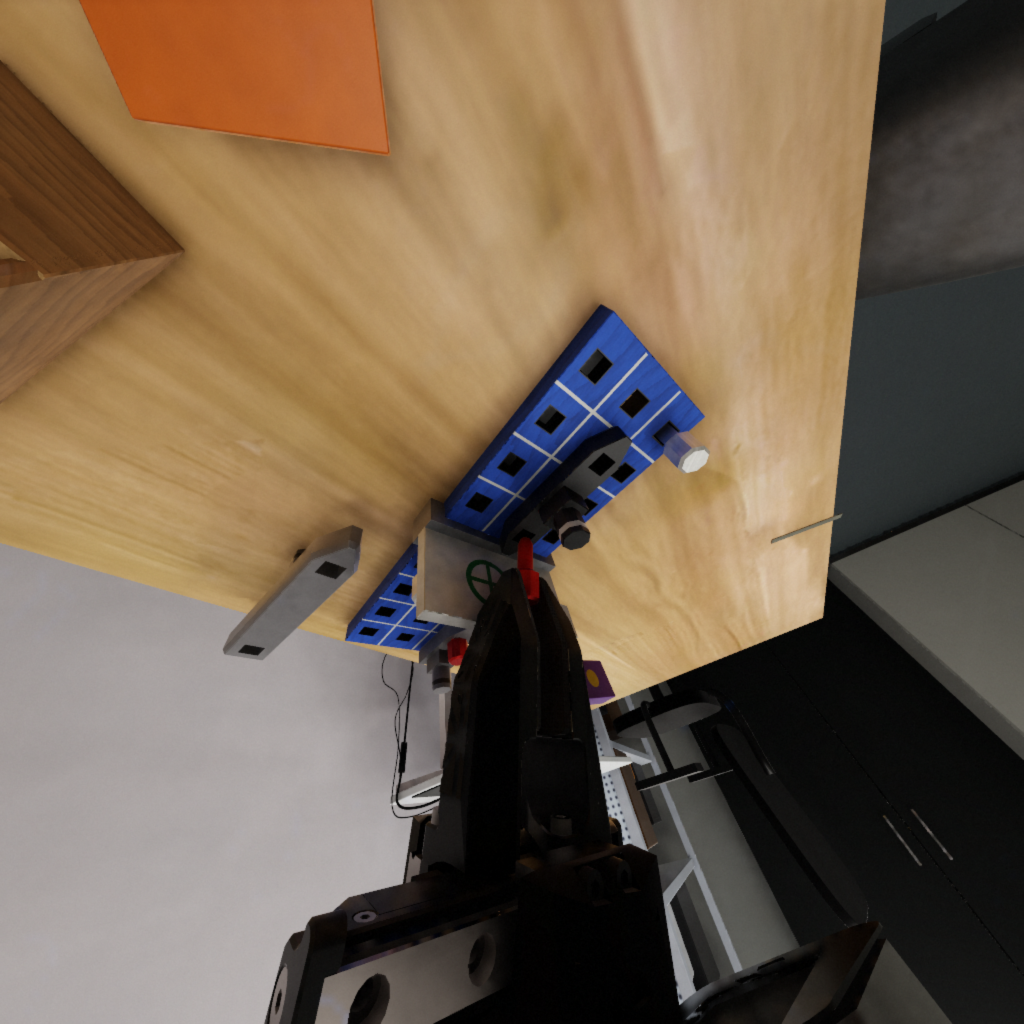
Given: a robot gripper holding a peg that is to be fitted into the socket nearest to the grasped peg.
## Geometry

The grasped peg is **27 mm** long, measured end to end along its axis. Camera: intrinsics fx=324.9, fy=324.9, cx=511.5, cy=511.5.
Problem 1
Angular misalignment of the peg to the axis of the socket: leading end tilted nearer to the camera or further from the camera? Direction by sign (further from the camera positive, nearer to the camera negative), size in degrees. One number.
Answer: -12
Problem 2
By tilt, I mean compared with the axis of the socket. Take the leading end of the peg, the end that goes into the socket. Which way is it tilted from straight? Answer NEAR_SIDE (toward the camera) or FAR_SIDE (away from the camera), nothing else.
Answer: NEAR_SIDE
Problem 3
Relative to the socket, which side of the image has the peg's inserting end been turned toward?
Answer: Right
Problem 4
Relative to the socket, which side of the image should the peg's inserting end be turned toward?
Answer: Left
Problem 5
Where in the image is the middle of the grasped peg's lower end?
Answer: x=525, y=539
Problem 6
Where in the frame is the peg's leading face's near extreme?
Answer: x=524, y=536
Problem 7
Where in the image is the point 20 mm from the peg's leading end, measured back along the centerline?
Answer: x=524, y=584
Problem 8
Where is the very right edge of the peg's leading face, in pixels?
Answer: x=531, y=538
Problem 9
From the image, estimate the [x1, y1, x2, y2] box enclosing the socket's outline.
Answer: [511, 528, 536, 545]
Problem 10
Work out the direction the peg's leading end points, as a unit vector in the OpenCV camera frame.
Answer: [0.03, -0.84, 0.54]
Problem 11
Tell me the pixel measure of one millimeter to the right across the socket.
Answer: 2.3
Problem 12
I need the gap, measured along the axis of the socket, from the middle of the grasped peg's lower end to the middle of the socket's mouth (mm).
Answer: 1.6 mm
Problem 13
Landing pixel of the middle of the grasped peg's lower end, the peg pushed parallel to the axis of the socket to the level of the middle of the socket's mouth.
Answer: x=524, y=536
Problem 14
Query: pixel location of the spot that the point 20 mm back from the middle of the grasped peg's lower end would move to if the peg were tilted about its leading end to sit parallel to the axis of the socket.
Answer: x=536, y=577
